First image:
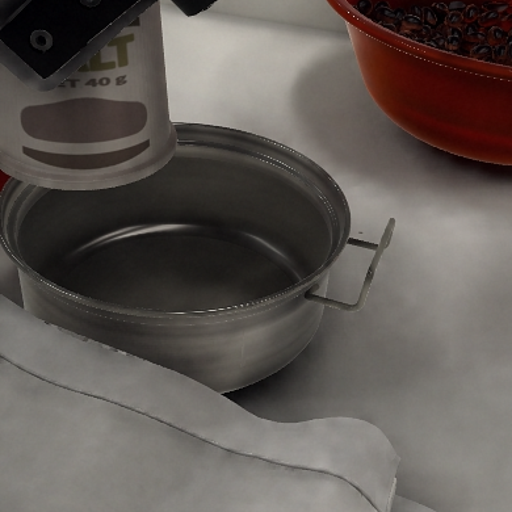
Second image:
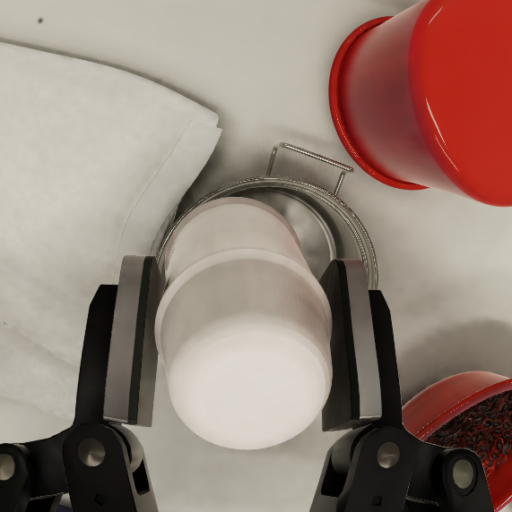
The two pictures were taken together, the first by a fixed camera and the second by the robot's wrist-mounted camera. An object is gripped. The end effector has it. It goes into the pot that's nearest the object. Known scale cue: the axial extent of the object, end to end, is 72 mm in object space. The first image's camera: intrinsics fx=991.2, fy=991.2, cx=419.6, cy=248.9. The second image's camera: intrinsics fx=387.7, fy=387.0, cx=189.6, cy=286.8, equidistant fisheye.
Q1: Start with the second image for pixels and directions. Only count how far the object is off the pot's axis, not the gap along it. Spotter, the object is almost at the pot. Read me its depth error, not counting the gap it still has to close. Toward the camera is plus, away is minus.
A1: +26.0 mm
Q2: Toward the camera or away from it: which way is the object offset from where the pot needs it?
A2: Toward
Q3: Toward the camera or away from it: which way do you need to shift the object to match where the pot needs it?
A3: Away
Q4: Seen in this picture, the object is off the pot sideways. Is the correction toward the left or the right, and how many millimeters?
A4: Toward the right, 9.8 mm
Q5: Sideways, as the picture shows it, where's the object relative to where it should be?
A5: Too far left
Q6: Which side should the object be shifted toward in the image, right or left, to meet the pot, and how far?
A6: Right, 9.8 mm
